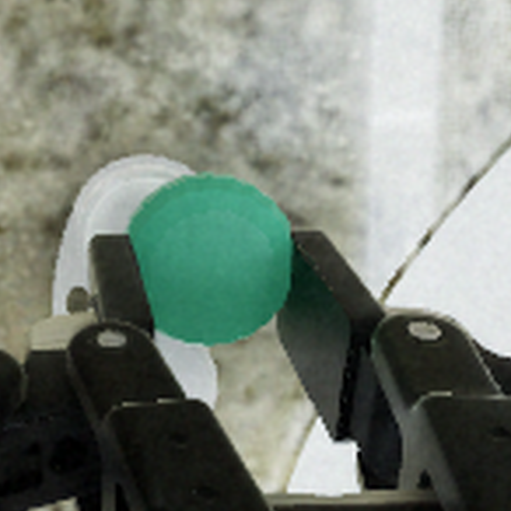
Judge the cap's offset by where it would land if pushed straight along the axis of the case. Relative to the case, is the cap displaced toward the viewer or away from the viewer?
Away from the viewer
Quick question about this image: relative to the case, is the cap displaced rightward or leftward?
It's displaced rightward.
